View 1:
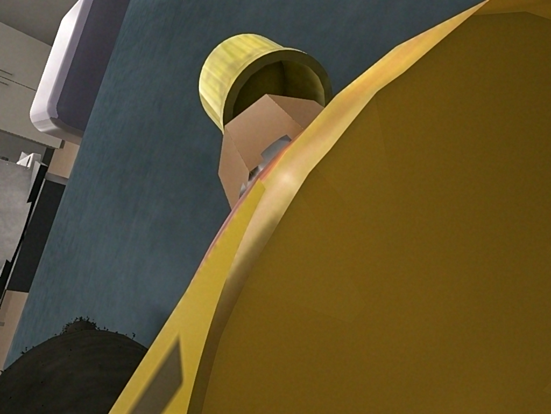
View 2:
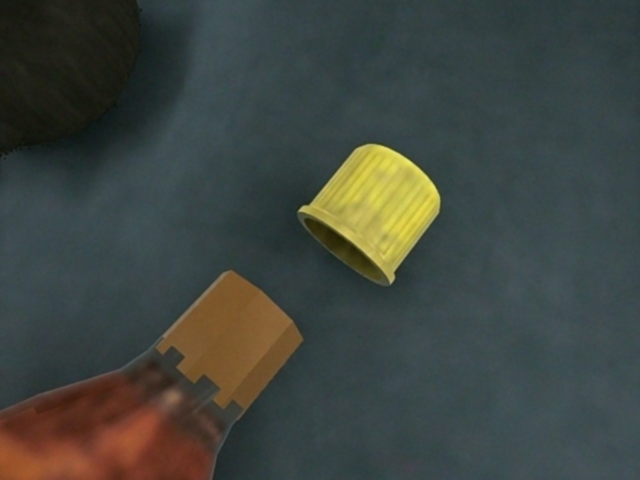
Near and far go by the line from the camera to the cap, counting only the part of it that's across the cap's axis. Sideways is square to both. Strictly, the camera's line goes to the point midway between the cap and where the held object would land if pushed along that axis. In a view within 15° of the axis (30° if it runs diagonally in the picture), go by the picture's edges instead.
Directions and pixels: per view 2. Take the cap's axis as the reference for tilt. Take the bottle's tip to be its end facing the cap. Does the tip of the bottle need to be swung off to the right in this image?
No.
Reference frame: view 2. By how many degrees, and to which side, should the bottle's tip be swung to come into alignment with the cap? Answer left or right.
2 degrees, left
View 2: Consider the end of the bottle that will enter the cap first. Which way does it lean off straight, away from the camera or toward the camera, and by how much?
Away from the camera, 12°
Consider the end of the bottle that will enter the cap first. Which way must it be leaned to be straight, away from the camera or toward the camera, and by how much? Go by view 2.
Toward the camera, 12°
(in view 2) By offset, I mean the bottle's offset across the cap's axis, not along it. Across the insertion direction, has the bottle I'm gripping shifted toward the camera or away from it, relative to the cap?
It has shifted toward the camera.
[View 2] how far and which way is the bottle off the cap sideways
7 mm left
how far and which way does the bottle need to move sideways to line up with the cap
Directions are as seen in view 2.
7 mm right
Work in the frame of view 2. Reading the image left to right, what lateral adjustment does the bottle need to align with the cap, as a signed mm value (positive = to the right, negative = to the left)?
+7 mm
